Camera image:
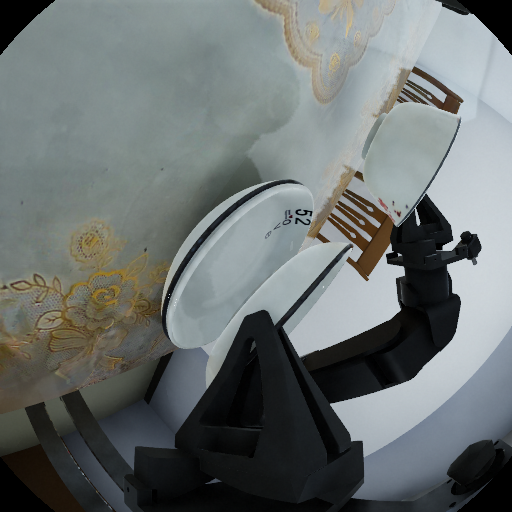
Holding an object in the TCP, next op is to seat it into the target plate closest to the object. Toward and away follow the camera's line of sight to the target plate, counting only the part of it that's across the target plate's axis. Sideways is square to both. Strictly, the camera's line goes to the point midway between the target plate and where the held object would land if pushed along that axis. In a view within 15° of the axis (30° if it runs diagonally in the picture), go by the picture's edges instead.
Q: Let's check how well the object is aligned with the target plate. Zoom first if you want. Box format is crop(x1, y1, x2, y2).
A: crop(80, 90, 390, 400)
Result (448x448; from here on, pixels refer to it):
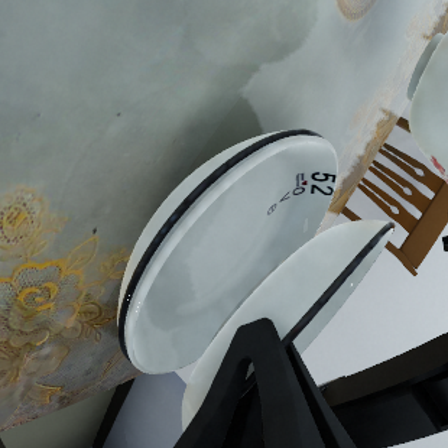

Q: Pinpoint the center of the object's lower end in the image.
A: [259, 309]

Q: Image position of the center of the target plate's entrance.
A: [251, 269]

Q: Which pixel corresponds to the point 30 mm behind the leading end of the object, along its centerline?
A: [295, 340]

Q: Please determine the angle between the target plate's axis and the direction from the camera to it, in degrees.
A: 71.6°

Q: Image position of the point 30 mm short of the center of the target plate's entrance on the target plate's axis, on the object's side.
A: [287, 300]

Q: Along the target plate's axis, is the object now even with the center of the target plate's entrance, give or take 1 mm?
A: No

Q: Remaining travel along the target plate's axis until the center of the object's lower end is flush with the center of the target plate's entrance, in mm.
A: 19 mm

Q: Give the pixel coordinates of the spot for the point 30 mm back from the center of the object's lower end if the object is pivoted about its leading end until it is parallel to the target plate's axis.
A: [295, 340]

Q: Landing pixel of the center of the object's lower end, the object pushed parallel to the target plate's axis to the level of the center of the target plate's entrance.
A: [238, 291]

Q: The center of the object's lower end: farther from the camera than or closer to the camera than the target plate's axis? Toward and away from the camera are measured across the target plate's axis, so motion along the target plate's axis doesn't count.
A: Farther

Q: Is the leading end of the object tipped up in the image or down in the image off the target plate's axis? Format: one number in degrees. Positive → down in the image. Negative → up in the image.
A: -0.3
